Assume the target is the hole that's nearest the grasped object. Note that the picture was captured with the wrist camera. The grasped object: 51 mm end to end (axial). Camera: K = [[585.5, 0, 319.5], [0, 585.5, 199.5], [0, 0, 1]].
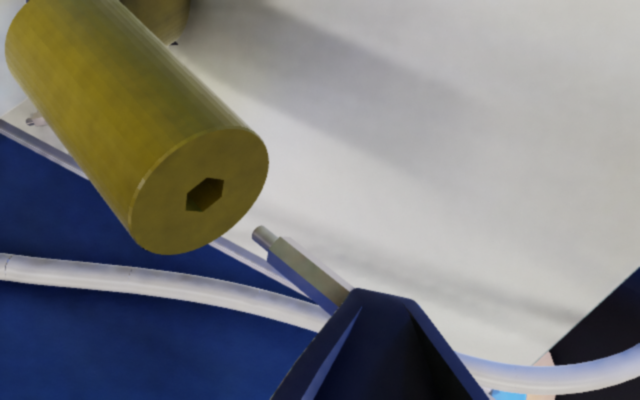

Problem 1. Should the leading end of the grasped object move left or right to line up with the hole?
Left
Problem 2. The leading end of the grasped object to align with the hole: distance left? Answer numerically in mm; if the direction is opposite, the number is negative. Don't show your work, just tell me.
2.5
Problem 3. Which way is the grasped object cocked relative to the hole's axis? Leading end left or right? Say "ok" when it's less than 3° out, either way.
Left
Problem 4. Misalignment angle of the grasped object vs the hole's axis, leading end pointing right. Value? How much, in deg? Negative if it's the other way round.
-7
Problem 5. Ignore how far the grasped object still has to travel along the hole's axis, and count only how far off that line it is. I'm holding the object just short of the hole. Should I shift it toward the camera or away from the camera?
I should shift it away from the camera.
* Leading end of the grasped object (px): [257, 232]
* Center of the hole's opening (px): [204, 195]
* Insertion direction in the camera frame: [-0.63, -0.61, 0.48]
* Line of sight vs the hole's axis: 54°
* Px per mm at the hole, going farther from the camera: 3.3
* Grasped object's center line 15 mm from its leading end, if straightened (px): [313, 293]
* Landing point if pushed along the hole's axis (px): [210, 180]
